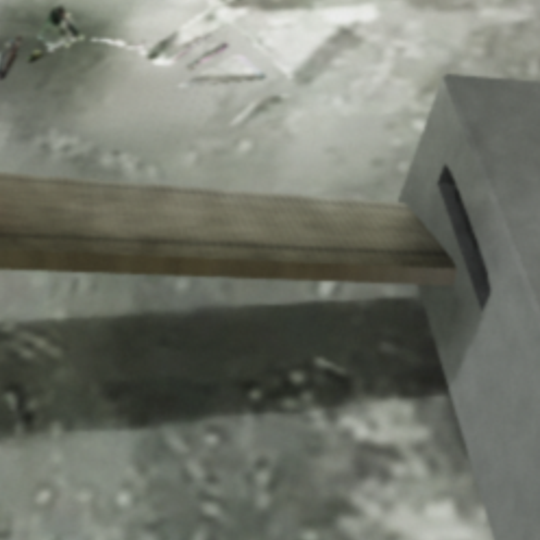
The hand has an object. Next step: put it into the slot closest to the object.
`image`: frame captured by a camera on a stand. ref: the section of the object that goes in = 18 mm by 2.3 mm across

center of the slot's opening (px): (463, 231)
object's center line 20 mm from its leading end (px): (237, 227)
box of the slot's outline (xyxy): [437, 166, 490, 306]
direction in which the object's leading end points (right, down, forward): [0.99, 0.07, 0.12]
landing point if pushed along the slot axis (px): (469, 242)

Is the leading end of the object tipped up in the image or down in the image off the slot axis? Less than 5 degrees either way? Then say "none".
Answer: none

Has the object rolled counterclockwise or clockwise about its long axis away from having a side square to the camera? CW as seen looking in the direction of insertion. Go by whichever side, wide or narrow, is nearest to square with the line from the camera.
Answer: clockwise

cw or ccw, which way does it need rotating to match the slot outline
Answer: cw

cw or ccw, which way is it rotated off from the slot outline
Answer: ccw

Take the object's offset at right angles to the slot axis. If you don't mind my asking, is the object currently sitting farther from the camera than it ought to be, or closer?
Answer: closer

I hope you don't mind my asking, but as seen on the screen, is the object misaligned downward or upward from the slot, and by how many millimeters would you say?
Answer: Downward, 1 mm

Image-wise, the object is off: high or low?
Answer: Low
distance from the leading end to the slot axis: 2 mm
